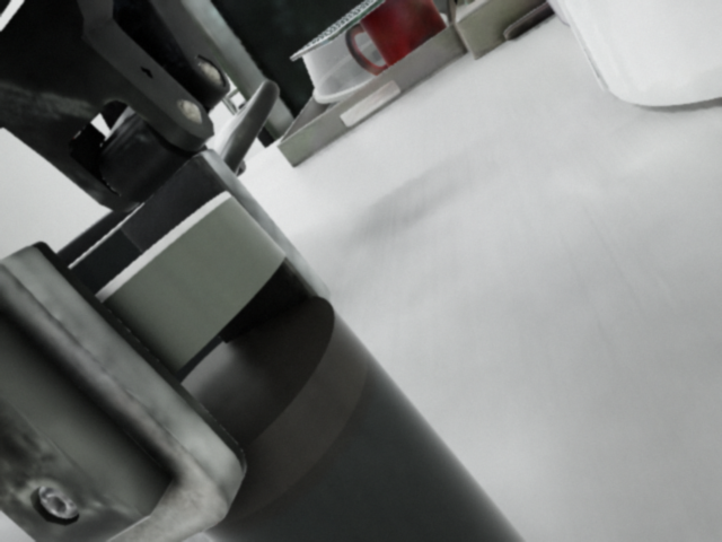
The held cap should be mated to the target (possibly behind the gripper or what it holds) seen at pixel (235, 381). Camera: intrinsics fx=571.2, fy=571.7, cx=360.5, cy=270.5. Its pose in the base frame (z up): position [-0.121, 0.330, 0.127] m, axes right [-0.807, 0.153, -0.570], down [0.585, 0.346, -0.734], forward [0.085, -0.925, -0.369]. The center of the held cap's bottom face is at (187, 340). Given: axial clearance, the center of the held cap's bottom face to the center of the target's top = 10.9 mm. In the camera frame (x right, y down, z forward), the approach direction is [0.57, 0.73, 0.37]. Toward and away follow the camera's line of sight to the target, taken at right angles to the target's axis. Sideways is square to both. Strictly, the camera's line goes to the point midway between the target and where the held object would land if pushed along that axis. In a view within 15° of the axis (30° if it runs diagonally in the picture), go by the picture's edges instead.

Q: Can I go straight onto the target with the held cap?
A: Not yet. Tilt the held cap's top 10.4 degrees to the near side, pivoting on its bottom. Shift the held cap 0.0008 m right and 0.0015 m to the far side. Then guide it straight on.
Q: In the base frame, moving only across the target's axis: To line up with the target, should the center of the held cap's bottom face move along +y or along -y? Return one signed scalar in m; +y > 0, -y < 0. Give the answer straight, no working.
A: -0.0017
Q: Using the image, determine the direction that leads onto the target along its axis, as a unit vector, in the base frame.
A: [0.00, 0.00, -1.00]
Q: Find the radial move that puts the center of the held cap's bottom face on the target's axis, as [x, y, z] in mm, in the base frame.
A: [-0.2, -1.7, 0.0]
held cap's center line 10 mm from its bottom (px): (140, 293)
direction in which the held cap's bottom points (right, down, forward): [0.65, 0.73, 0.20]
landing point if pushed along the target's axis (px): (233, 387)
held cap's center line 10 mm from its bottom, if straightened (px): (141, 294)
